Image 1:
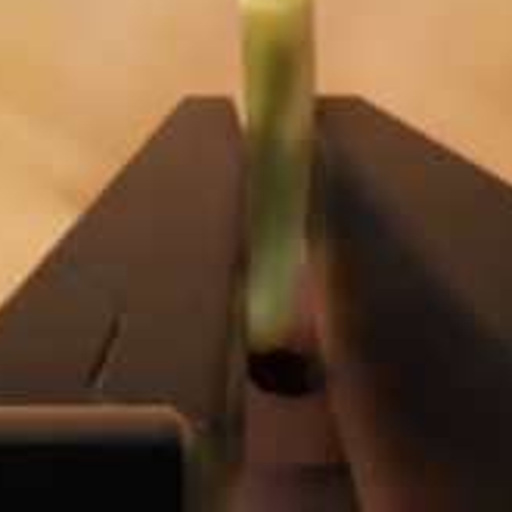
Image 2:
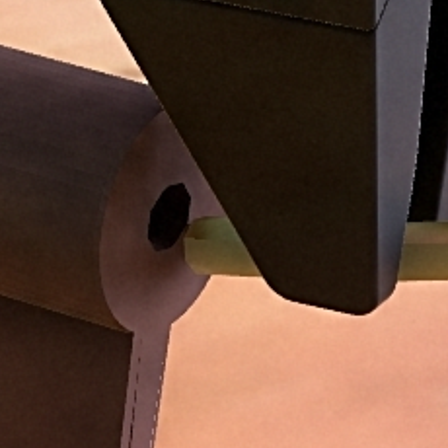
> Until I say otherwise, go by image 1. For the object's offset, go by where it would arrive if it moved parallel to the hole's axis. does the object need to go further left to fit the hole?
no
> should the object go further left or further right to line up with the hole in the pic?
further right
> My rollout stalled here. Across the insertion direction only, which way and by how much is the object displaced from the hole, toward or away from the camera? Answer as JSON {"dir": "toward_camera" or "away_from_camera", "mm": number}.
{"dir": "away_from_camera", "mm": 2.9}
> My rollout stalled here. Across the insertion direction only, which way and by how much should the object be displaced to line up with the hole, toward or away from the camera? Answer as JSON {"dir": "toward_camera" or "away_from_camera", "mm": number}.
{"dir": "toward_camera", "mm": 2.9}
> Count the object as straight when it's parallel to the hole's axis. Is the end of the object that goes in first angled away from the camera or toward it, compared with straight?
away
